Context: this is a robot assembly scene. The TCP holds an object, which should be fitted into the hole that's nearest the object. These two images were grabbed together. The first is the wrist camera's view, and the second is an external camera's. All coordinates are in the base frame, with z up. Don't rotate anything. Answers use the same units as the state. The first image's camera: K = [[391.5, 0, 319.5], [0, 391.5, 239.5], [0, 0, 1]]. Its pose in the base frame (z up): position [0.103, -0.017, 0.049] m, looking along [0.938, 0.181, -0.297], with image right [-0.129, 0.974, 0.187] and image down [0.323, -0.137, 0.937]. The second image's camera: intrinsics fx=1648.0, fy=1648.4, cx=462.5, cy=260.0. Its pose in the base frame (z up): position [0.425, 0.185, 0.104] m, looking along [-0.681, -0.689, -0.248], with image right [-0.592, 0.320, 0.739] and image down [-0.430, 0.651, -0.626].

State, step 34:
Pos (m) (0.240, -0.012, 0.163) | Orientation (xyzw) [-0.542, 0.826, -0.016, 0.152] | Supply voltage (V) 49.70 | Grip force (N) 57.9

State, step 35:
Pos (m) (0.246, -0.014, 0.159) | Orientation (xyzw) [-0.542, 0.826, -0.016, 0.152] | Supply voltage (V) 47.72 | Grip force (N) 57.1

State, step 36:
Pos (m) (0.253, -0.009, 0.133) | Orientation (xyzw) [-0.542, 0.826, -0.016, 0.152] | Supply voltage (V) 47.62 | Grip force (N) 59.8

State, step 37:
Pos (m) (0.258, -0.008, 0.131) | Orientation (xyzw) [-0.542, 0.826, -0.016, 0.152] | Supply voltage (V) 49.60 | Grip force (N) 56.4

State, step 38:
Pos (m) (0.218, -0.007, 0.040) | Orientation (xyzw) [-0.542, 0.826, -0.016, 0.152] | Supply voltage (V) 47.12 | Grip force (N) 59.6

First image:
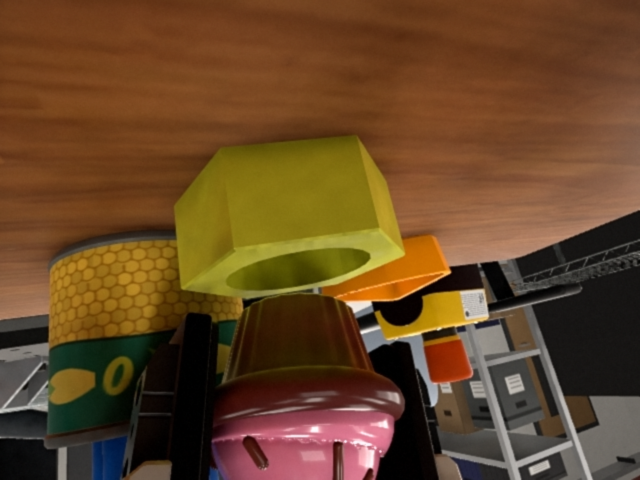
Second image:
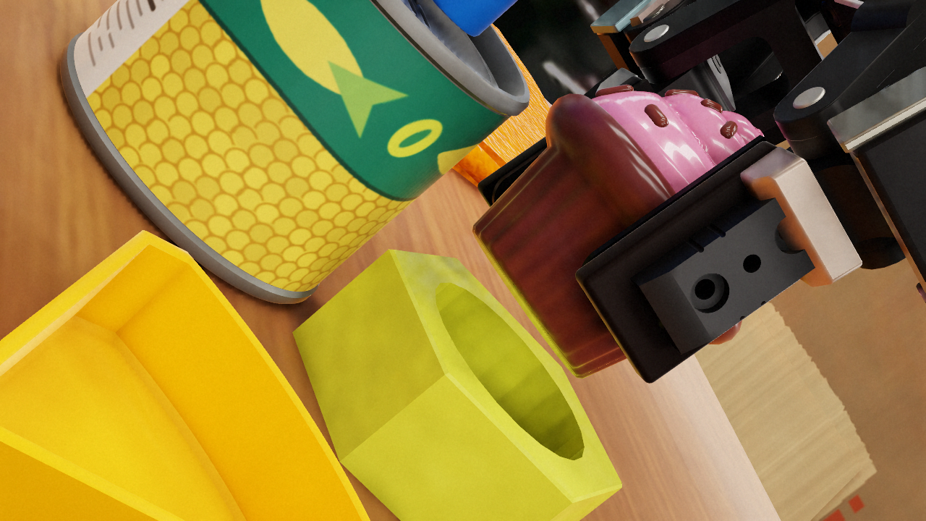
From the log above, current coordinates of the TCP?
(0.218, -0.007, 0.040)

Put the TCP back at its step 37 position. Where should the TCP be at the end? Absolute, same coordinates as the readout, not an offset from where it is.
(0.258, -0.008, 0.131)

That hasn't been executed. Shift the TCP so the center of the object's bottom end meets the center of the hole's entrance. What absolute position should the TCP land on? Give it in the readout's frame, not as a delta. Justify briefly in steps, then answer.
Now at (0.218, -0.007, 0.040)
Move by (-0.009, 0.002, -0.011)
x: 0.218 - 0.009 = 0.209
y: -0.007 + 0.002 = -0.005
z: 0.040 - 0.011 = 0.029
Answer: (0.209, -0.005, 0.029)
